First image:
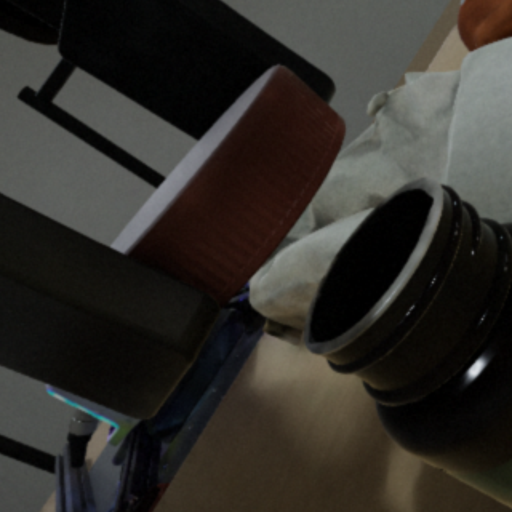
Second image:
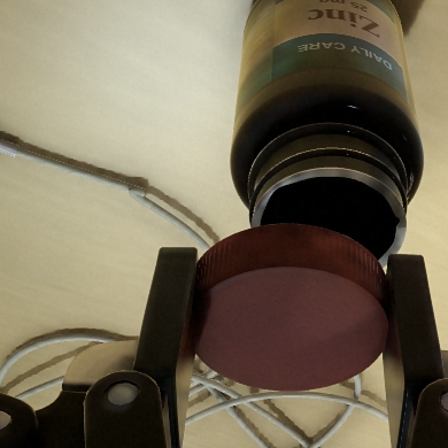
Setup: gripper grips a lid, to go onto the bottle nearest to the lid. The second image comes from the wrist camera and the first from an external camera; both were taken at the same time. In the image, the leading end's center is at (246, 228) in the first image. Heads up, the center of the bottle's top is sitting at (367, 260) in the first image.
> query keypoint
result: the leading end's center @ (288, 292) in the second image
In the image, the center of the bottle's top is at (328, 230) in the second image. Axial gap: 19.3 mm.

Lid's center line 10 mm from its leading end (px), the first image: (183, 181)
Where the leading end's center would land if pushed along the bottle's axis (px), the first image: (354, 299)
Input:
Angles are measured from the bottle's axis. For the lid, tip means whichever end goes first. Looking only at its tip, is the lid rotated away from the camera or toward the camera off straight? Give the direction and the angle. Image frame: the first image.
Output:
Away from the camera, 3°
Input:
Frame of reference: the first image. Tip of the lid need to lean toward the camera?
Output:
Yes
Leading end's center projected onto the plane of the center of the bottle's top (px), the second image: (289, 230)
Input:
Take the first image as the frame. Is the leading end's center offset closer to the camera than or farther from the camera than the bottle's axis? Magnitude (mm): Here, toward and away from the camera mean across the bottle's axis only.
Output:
Closer, 5.8 mm
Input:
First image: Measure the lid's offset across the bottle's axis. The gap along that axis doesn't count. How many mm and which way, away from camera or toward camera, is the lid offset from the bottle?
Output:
5.8 mm toward the camera.
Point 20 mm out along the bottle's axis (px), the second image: (330, 295)
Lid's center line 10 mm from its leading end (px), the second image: (288, 331)
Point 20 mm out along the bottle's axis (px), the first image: (264, 186)
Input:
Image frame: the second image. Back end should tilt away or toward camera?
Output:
toward
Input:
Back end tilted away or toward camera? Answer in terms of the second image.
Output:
away
